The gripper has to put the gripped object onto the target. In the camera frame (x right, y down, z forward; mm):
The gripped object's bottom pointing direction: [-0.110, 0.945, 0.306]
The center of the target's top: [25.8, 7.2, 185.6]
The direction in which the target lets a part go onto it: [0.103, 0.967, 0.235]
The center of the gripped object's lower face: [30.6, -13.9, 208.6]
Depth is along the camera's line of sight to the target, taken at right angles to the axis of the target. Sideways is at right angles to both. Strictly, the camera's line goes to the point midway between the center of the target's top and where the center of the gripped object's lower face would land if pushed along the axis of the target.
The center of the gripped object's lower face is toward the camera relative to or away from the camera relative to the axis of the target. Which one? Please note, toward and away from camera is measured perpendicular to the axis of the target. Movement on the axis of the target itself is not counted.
Away
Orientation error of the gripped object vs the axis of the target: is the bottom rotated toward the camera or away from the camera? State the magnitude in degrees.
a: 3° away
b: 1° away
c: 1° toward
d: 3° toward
a
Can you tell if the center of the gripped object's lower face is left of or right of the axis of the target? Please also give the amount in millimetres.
Right, 3 mm
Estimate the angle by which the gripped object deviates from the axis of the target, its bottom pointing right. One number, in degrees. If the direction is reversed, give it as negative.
-13
